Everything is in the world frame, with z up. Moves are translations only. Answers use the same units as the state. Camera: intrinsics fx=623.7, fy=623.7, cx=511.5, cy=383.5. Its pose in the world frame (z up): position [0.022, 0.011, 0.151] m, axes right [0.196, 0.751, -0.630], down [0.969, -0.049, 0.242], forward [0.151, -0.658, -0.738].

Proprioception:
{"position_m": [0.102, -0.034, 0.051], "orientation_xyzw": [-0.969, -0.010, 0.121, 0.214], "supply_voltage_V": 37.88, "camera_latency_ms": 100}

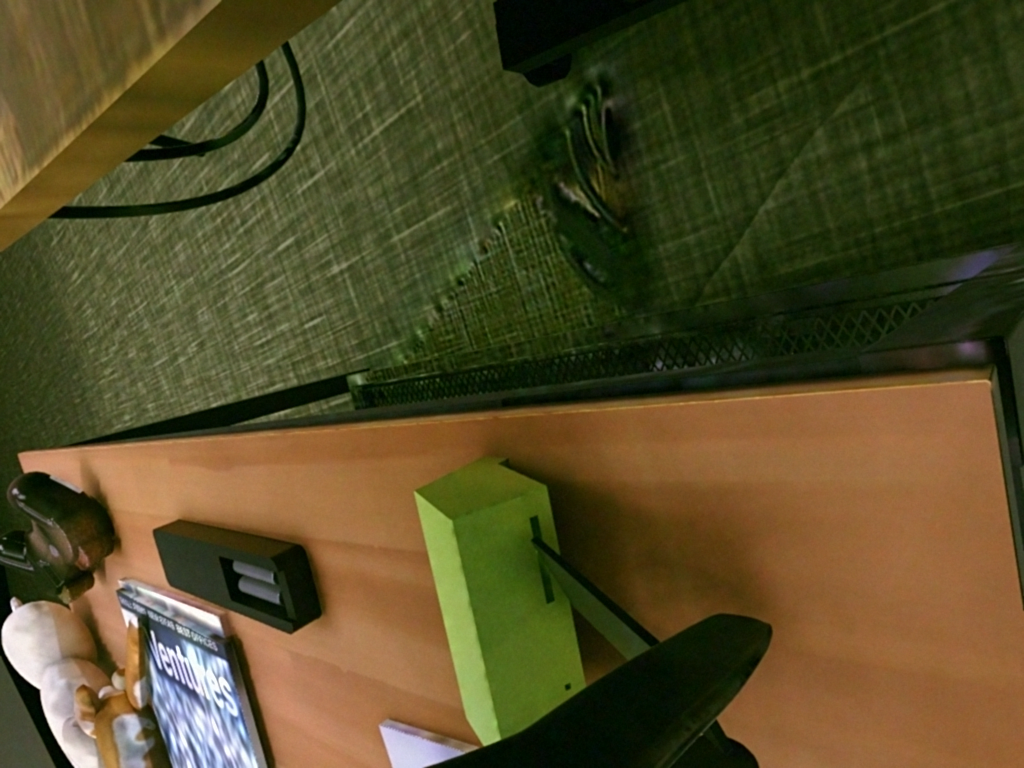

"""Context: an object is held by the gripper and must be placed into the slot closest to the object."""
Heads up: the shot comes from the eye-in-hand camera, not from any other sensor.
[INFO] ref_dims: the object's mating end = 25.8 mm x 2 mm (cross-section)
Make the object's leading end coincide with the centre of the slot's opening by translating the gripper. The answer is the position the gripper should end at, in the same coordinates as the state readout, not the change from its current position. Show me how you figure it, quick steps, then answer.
Now at [0.102, -0.034, 0.051]
Move by [-0.003, -0.003, 0.001]
x: 0.102 - 0.003 = 0.099
y: -0.034 - 0.003 = -0.037
z: 0.051 + 0.001 = 0.052
Answer: [0.099, -0.037, 0.052]
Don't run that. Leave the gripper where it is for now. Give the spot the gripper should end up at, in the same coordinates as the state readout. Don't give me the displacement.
[0.102, -0.034, 0.051]
